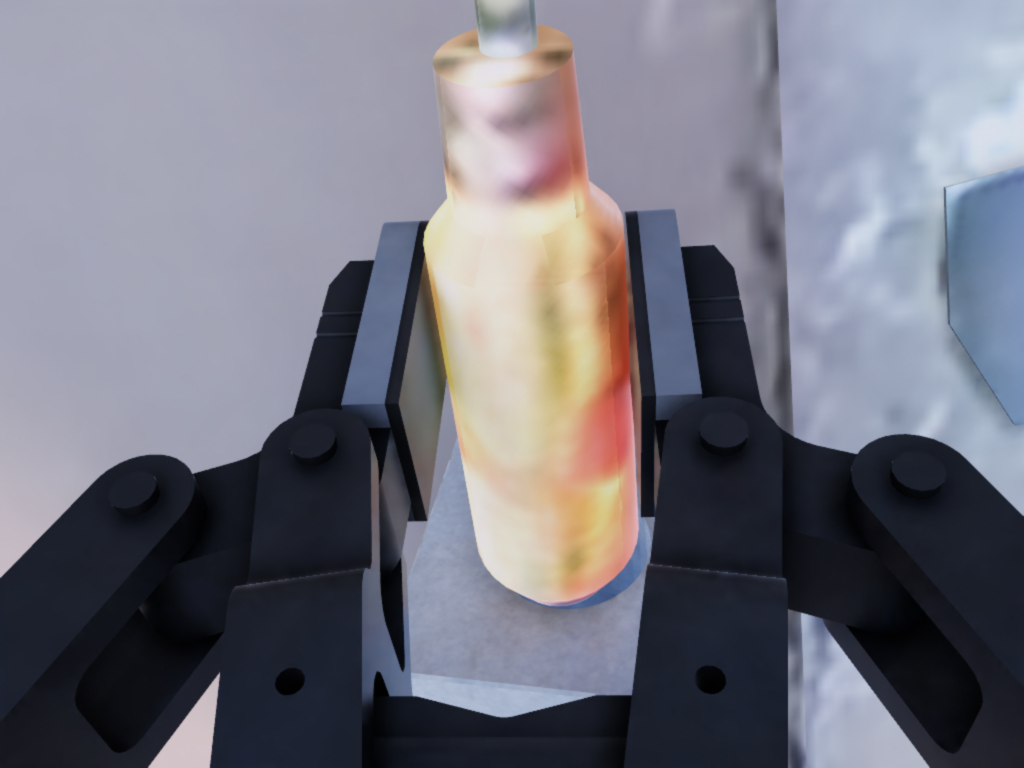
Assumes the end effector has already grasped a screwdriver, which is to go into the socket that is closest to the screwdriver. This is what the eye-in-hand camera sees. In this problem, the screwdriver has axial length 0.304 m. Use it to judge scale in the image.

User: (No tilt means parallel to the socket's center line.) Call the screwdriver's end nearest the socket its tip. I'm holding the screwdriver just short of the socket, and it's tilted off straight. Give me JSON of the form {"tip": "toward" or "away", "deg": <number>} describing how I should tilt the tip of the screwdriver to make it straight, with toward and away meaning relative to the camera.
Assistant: {"tip": "toward", "deg": 3}
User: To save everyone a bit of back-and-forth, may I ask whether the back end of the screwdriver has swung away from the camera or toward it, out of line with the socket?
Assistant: Toward
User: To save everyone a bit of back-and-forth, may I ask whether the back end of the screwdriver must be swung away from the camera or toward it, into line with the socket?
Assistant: Away
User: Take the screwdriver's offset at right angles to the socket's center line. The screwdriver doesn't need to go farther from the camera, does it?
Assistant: Yes, it does.
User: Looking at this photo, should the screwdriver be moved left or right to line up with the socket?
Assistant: It should be moved right.
